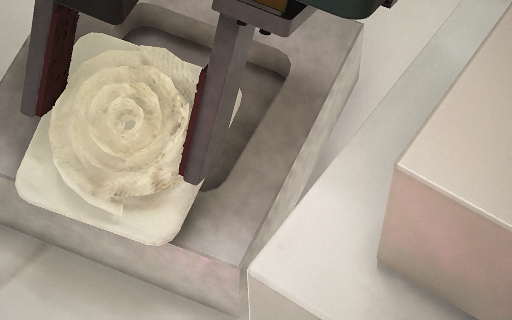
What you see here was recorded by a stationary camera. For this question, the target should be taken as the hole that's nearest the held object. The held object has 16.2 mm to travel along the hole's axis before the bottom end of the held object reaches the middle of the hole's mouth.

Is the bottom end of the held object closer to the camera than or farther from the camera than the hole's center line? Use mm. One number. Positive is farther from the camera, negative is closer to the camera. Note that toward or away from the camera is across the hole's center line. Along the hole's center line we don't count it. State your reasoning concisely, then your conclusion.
Bottom at (129, 140), hole at (175, 96)
Gap along the axis ≈ 16.2 mm
Pushed straight in, it lands at (130, 166)
Its miss has a component of 67.4 px closer to the camera
Scale that way ≈ 2.41 px/mm
Offset = 67.4 / 2.41 = 28.0 mm
Answer: -28.0

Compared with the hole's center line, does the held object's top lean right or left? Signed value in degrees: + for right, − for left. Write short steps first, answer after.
Bottom at (129, 140)
20 mm back along its center line: (116, 123)
If it were straight, that would be at (126, 108)
The difference has a component of 10.8 px left
At about 3.04 px/mm, that's 10.8 / 3.04 = 3.6 mm
Its top leans asin(3.6 / 20) = 10° that way, so its bottom points right
Answer: -10

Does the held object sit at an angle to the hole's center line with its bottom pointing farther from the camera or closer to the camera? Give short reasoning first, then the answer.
Bottom at (129, 140)
20 mm back along its center line: (116, 123)
If it were straight, that would be at (126, 108)
The difference has a component of 13.0 px closer to the camera
At about 2.54 px/mm, that's 13.0 / 2.54 = 5.1 mm
Its top leans asin(5.1 / 20) = 15° that way, so its bottom points farther from the camera
Answer: Farther

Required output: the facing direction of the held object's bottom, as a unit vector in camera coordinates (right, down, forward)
[0.14, 0.28, 0.95]

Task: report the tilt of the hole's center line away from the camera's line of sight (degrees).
34 deg

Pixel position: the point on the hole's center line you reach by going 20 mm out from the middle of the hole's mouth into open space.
(174, 64)
